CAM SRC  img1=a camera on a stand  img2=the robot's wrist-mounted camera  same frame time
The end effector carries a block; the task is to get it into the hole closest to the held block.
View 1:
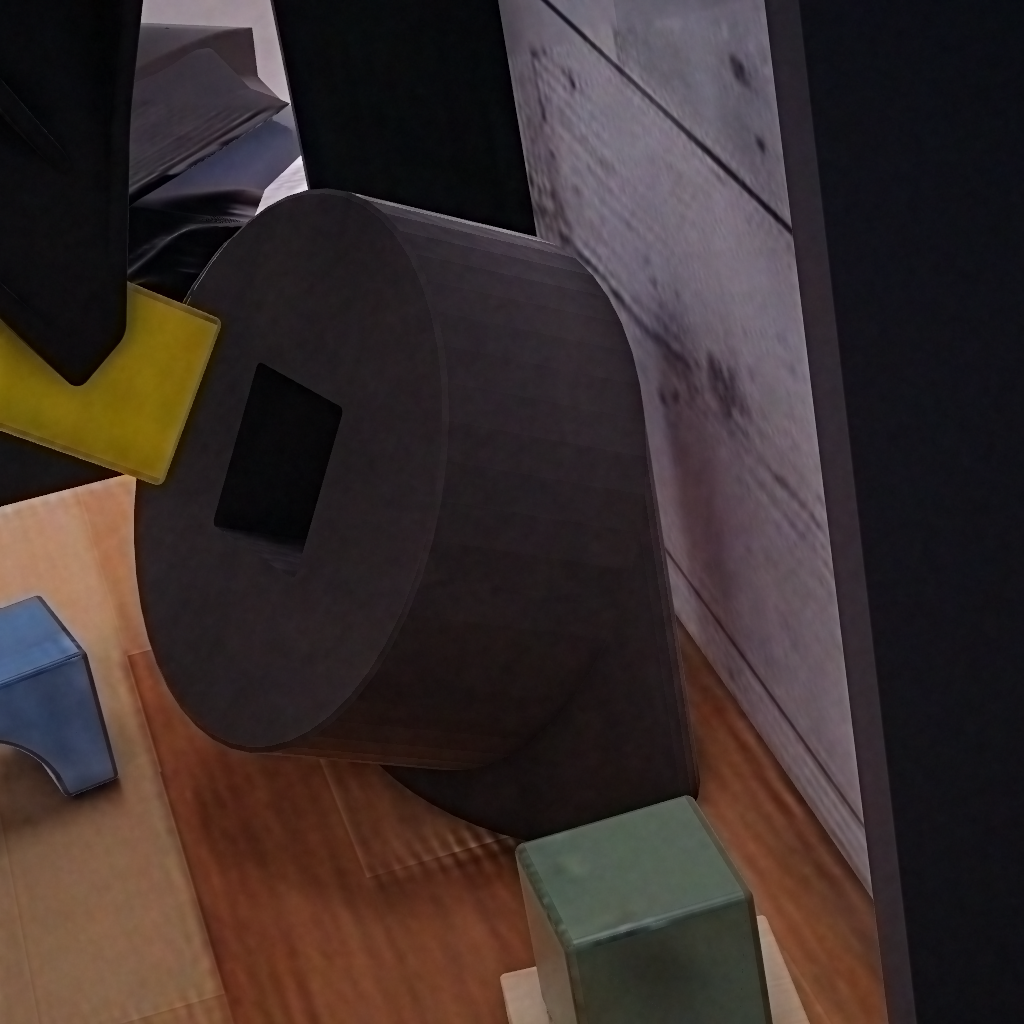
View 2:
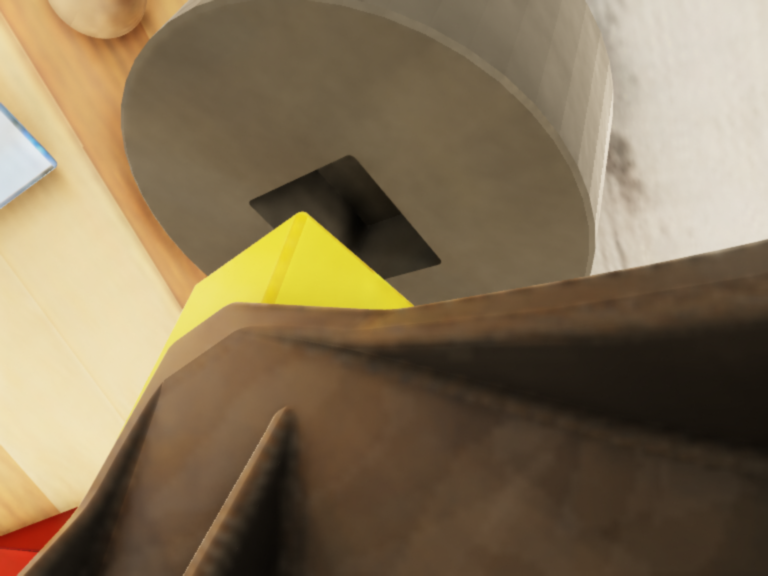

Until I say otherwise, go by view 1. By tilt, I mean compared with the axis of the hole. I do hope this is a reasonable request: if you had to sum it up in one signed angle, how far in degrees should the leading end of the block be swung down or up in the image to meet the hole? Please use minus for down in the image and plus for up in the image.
+9°

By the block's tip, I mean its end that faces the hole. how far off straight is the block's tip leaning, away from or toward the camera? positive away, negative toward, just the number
+3°

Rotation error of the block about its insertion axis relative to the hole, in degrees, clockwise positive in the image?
-6

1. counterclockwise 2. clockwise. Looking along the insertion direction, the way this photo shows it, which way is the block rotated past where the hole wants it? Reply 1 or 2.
1

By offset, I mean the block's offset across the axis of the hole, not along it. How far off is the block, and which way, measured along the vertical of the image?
9.8 mm toward the top

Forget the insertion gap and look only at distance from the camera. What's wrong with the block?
Too far from the camera.
